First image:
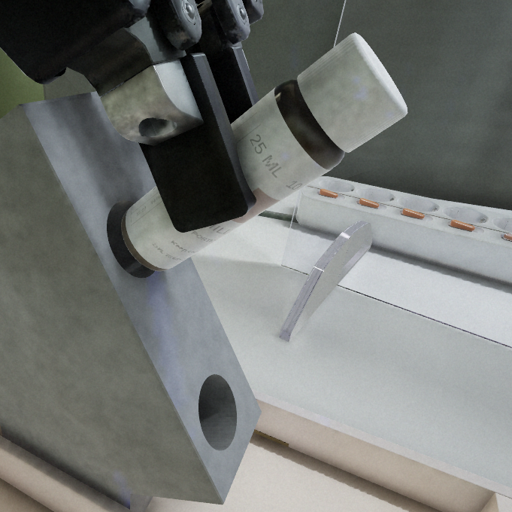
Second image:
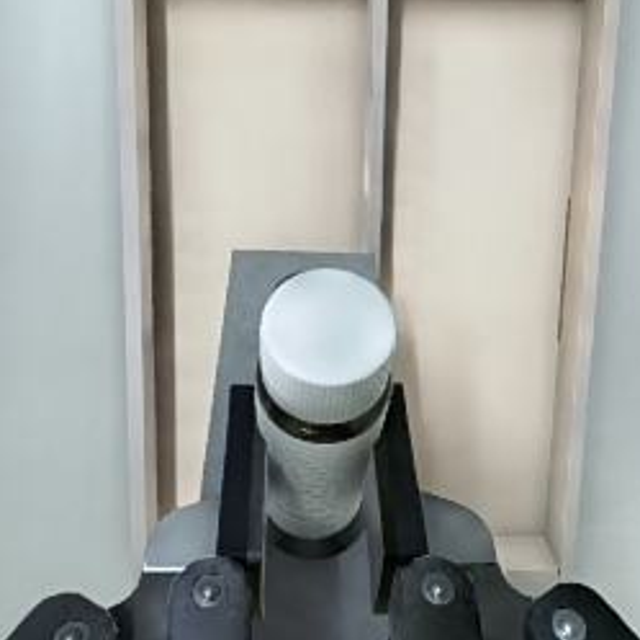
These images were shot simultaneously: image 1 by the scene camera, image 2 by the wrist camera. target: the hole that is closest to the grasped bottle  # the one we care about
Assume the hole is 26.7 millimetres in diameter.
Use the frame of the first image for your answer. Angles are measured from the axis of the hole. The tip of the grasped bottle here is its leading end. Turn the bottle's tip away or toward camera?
toward
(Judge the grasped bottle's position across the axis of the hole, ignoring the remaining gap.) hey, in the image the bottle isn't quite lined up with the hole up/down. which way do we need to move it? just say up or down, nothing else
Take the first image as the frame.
up
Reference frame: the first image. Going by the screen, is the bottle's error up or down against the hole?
The error is down on the screen.
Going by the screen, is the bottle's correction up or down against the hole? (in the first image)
The correction is up on the screen.
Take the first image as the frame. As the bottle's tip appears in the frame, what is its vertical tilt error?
Tip tilted down
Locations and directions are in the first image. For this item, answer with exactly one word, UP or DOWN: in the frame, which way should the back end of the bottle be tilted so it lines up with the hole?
DOWN
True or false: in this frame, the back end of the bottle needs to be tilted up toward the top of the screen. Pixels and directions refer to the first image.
False
